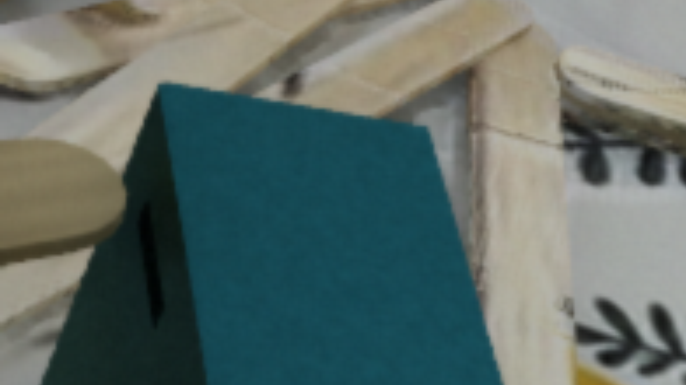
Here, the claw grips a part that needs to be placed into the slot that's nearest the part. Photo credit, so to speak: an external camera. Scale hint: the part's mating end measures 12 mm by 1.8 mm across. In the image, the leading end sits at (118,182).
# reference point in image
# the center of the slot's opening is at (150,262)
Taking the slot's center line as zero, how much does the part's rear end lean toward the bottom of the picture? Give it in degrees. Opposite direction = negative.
18
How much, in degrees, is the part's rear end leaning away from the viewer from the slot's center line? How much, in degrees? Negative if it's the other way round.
-9
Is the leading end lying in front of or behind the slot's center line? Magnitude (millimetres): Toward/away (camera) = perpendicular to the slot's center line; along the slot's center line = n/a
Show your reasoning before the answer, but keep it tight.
Leading end at (118,182), slot at (150,262)
Gap along the axis ≈ 2.0 mm
Pushed straight in, it lands at (144,186)
Its miss has a component of 19.3 px away from the viewer
Scale that way ≈ 3.5 px/mm
Offset = 19.3 / 3.5 = 5.5 mm
Answer: 5.5 mm behind
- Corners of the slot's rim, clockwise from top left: (147,196), (164,306), (153,332), (137,221)
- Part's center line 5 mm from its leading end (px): (52,193)
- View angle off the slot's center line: 76 degrees
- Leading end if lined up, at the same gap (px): (123,259)
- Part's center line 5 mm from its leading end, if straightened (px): (49,172)
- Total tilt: 20 degrees
